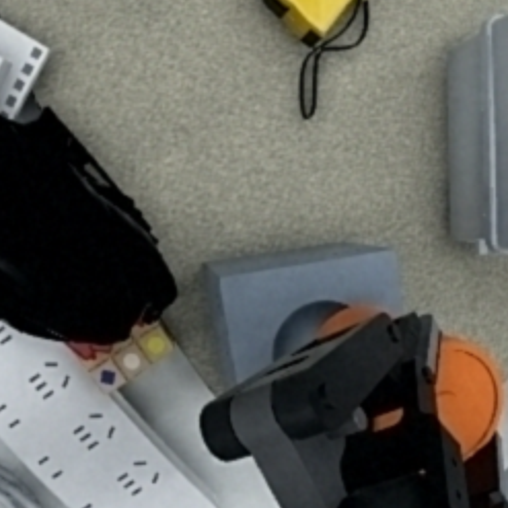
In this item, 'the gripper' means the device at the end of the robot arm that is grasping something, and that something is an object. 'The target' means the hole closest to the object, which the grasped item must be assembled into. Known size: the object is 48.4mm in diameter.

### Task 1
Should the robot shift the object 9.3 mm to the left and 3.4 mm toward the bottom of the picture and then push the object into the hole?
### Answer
Yes. It's already straight, so go ahead.
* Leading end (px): [361, 356]
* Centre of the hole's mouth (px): [324, 352]
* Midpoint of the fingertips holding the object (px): [440, 393]
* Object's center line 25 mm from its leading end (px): [381, 370]
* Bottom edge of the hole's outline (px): [325, 402]
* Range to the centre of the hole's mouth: 29.4 cm
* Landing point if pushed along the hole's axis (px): [341, 344]
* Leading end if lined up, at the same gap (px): [342, 365]
